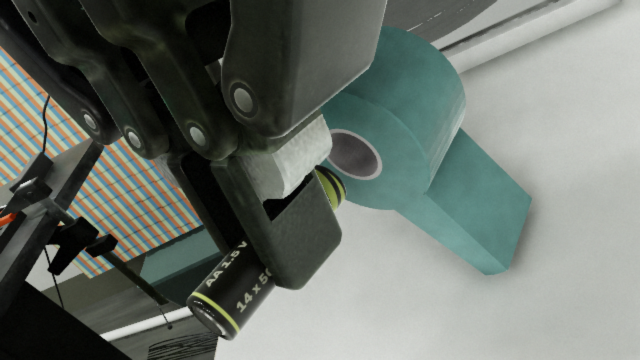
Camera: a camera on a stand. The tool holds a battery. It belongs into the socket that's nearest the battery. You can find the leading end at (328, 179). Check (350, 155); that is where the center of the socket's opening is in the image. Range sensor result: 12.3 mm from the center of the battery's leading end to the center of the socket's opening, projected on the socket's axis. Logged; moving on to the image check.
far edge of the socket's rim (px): (341, 169)
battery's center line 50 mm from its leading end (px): (210, 320)
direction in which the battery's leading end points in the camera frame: [0.55, -0.64, 0.53]
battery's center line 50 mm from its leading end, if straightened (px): (225, 333)
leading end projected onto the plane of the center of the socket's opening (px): (348, 150)
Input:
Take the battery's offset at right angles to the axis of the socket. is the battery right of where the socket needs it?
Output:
no
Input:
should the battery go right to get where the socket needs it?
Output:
yes
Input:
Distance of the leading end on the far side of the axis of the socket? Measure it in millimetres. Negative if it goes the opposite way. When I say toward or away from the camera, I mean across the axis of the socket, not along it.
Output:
-1.4
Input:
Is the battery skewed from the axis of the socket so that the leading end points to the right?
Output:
yes
